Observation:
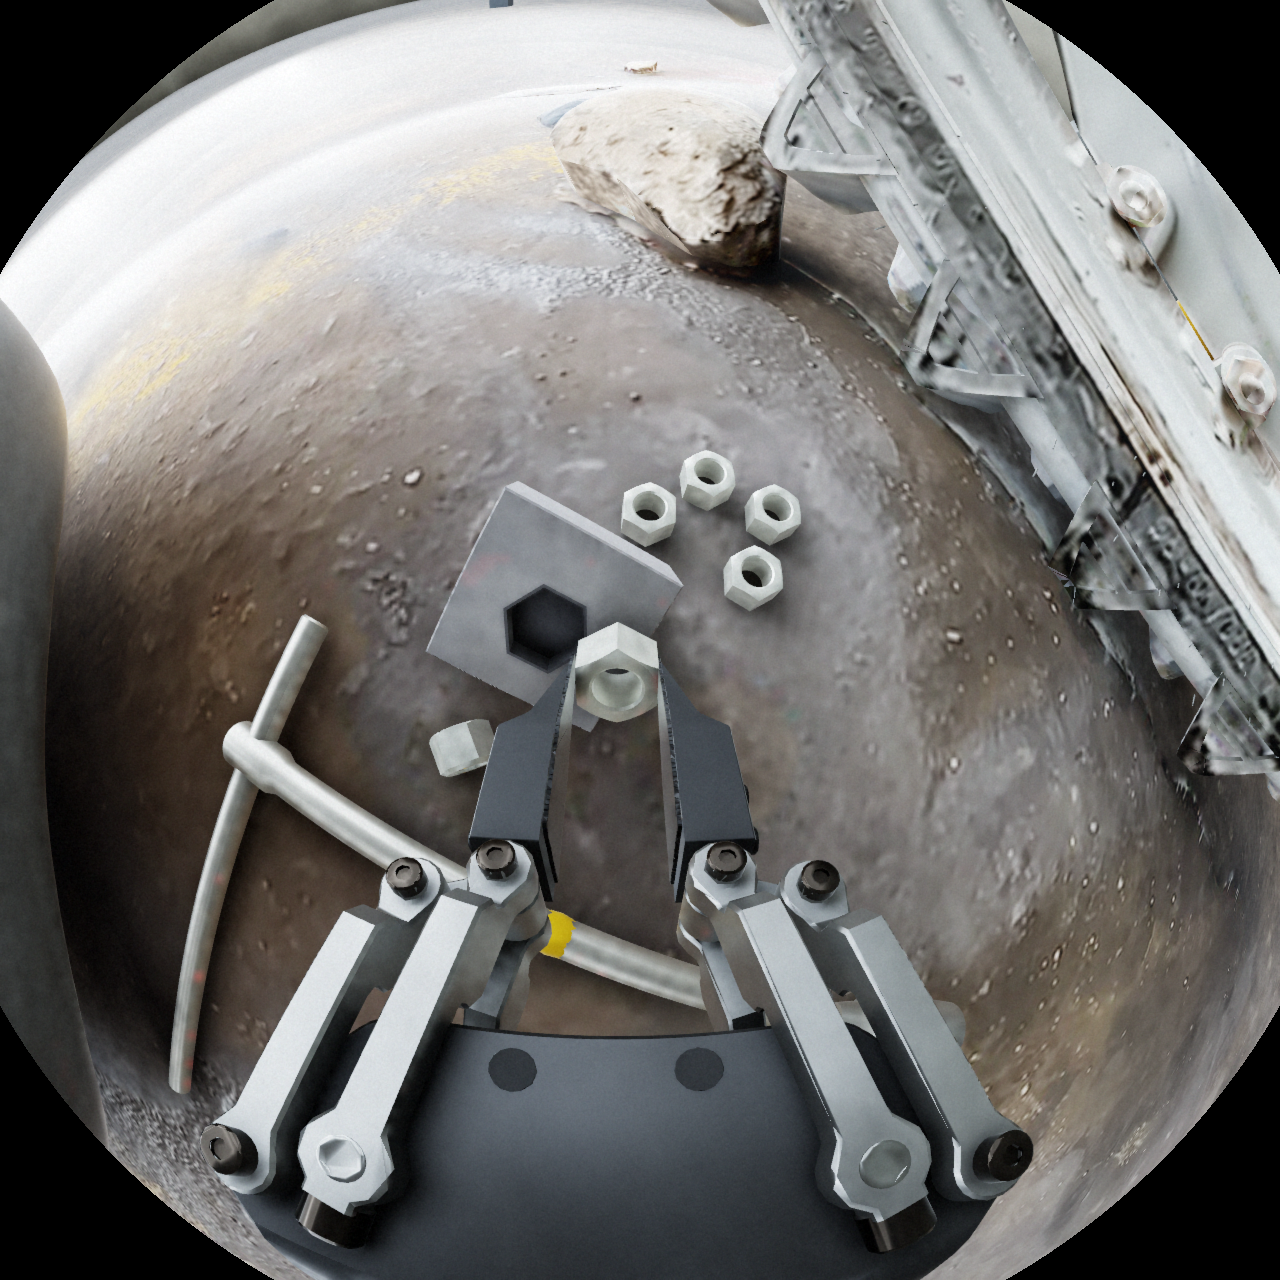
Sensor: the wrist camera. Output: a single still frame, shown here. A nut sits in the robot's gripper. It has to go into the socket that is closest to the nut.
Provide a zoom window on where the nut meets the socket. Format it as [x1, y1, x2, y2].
[410, 450, 770, 810]
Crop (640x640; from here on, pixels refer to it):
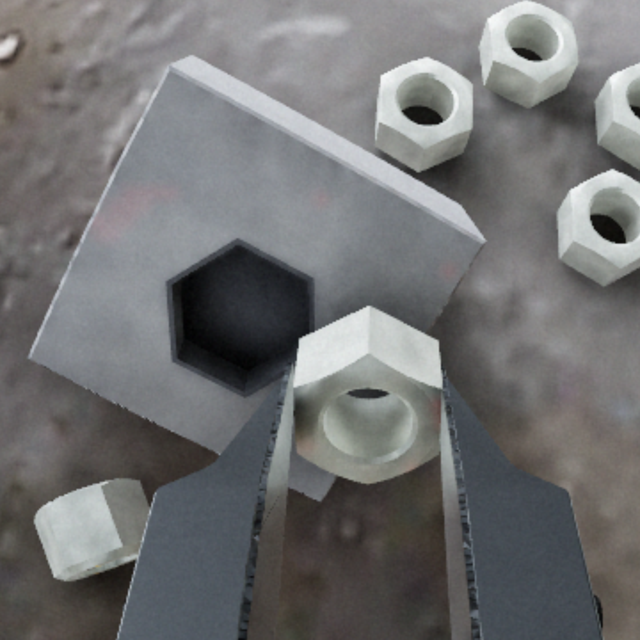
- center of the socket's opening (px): (241,320)
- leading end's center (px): (368,366)
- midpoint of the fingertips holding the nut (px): (366,375)
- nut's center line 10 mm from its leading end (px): (368,408)
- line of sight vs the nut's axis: 35°
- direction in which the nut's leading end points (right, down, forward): [-0.03, -0.55, 0.83]
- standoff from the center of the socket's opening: 5.7 mm
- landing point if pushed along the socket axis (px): (366,352)

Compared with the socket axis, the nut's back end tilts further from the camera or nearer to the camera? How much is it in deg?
further, 13°

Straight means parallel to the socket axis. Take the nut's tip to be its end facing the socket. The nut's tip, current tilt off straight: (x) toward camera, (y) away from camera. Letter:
x

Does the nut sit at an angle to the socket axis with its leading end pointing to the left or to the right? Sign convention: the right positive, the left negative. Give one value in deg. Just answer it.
+3

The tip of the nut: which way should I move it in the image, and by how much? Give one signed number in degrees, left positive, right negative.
3°

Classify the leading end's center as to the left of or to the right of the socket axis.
right

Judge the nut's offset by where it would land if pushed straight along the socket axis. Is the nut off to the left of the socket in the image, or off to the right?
It's off to the right.

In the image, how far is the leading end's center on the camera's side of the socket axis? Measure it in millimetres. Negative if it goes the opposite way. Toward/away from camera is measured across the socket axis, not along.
-4.6

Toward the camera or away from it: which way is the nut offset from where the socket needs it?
Away
